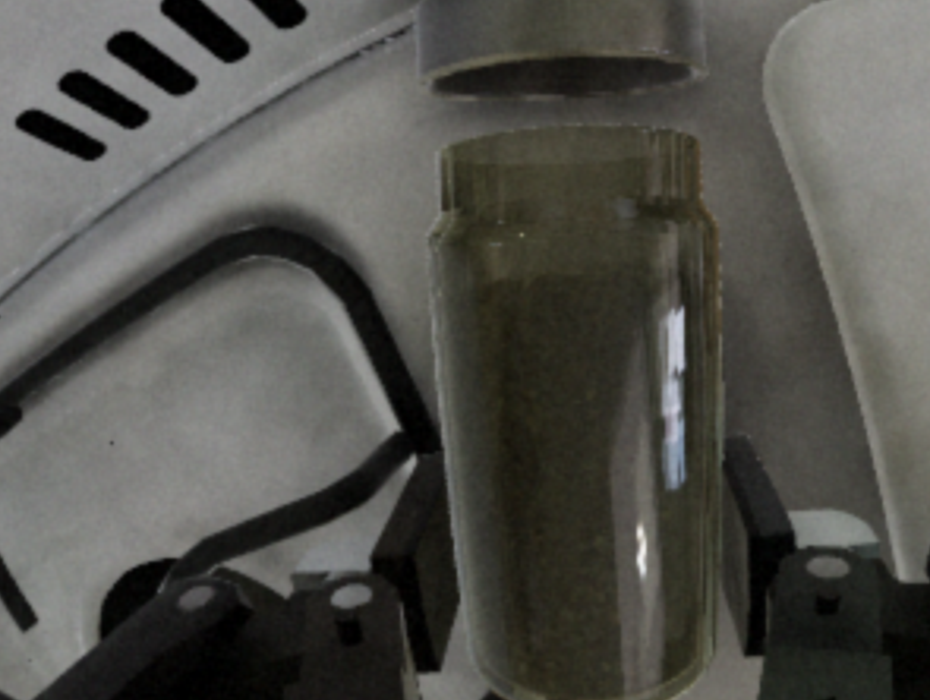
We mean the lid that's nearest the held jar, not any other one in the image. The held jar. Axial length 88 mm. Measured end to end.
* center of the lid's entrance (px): (561, 80)
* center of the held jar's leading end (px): (567, 146)
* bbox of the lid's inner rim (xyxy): [431, 56, 692, 98]
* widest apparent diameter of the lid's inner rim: 261 px
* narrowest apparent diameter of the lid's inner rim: 39 px
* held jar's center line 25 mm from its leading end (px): (575, 305)
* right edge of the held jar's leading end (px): (697, 143)
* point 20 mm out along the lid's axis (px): (568, 202)
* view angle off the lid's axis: 81°
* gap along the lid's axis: 11.1 mm
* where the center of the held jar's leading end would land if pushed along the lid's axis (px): (563, 76)
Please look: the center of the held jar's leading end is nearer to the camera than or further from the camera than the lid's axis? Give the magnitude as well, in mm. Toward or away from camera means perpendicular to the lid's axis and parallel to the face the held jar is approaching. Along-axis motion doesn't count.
Unclear from this view: probably between 13.0 mm nearer and 1.0 mm further. A closer look or another angle would help.
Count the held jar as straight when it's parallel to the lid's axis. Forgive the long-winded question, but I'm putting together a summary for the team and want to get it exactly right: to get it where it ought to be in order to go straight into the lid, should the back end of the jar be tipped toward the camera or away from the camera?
Away
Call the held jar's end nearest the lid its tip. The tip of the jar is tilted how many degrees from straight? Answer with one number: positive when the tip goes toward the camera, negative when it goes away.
-5°
